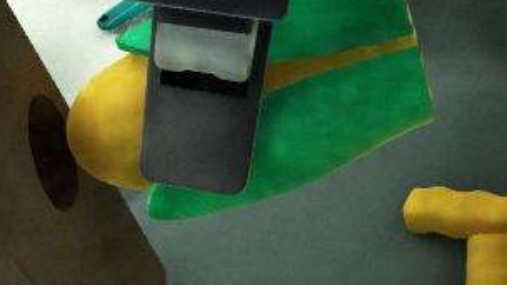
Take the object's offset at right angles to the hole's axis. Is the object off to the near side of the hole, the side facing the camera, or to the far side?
far
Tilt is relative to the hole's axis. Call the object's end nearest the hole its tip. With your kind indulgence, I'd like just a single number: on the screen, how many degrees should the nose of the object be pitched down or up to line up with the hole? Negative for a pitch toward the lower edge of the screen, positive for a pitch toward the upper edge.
+3°
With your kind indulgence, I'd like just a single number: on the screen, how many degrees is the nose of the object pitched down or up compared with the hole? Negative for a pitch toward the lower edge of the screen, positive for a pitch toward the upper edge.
-3°
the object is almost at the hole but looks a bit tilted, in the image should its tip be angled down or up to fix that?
its tip should be angled up.
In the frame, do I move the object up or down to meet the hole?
down
